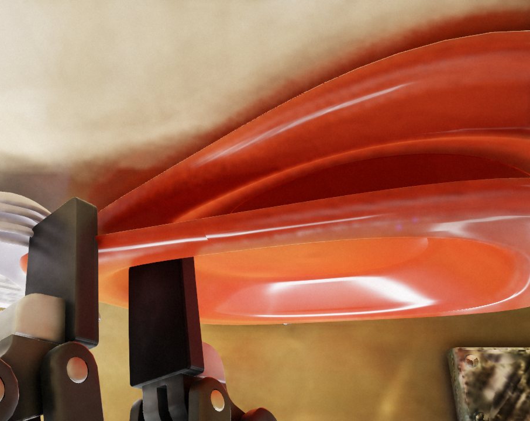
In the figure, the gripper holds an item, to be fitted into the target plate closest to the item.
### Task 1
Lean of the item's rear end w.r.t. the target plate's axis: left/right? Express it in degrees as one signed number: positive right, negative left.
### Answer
0

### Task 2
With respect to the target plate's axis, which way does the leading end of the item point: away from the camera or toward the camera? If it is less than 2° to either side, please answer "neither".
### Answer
neither

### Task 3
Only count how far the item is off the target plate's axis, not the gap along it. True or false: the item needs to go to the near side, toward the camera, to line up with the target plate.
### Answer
True
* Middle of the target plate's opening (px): (374, 239)
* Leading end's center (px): (299, 249)
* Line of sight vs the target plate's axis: 75°
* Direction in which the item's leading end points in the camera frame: [0.02, -0.94, 0.33]

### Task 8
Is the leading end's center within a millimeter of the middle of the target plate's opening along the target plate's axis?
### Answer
Yes
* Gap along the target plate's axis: 0.3 mm
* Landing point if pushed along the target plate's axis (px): (299, 248)
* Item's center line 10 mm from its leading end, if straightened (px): (301, 278)
